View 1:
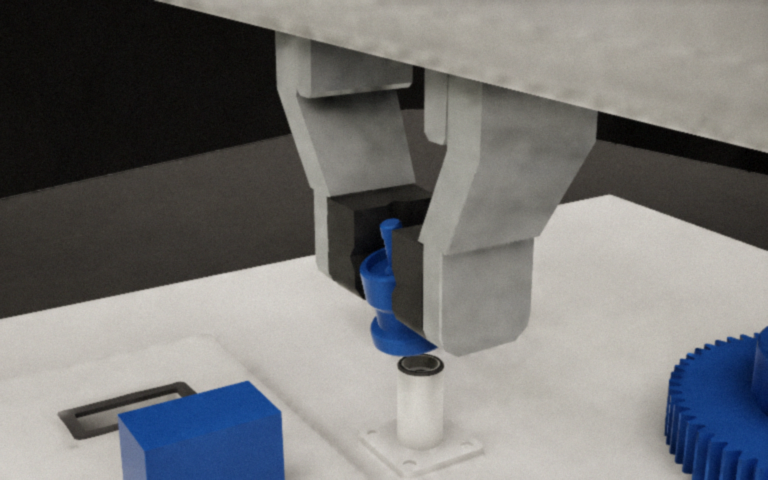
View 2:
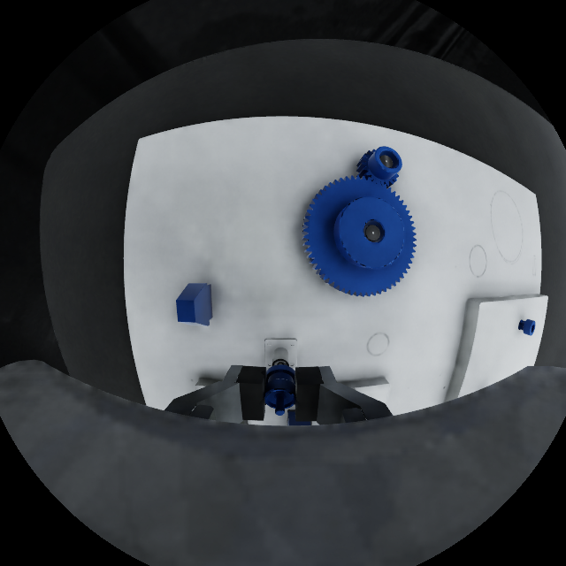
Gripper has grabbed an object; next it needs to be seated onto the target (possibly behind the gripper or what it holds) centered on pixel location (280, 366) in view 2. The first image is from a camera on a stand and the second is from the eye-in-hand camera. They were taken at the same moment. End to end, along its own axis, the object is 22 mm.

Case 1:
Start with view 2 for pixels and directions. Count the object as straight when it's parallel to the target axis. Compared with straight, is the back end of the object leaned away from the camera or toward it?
Away from the camera
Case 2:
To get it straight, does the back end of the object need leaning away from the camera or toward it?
Toward the camera
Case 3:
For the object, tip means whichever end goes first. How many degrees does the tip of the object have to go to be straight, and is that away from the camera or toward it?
12°, away from the camera
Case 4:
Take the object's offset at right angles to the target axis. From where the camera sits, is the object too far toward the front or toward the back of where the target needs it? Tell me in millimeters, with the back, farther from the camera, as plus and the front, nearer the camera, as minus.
+1.7 mm
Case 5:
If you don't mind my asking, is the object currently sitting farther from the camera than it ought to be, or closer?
farther
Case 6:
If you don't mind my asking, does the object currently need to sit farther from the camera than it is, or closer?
closer
